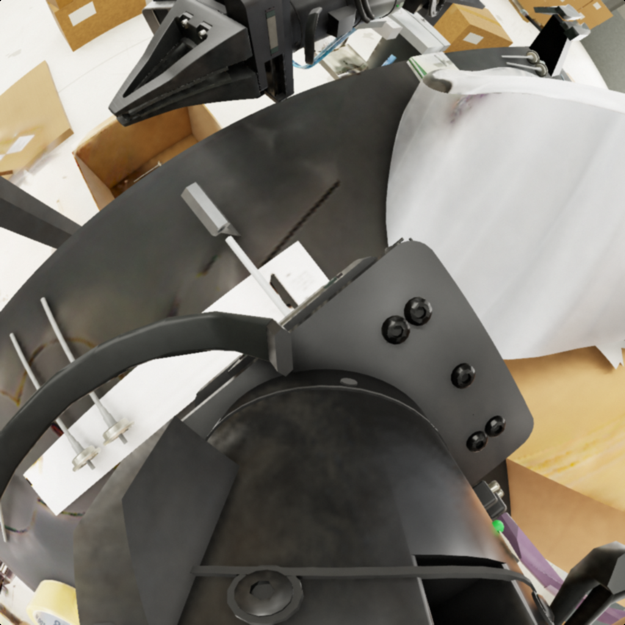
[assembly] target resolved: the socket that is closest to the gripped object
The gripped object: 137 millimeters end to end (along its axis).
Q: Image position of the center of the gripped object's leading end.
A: (228, 238)
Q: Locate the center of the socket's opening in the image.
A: (221, 229)
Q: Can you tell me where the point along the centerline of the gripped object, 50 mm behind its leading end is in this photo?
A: (280, 304)
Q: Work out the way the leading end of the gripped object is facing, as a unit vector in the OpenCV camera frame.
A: [-0.63, -0.77, 0.09]
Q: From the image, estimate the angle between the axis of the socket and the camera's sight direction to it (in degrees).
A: 75.7°
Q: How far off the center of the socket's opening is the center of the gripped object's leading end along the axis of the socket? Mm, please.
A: 7 mm
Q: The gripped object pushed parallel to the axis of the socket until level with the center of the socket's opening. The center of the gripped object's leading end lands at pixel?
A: (221, 229)
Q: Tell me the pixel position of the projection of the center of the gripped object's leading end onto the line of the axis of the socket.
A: (228, 238)
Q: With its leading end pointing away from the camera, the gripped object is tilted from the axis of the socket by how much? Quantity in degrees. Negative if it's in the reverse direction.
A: 13.7
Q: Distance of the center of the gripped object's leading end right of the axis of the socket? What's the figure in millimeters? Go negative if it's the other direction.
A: 0
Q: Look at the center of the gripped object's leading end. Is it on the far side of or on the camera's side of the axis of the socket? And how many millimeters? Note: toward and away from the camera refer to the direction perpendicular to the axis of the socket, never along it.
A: Hard to tell from this view: somewhere between 5 mm to the camera's side and 5 mm to the far side. A closer look or another angle would help.
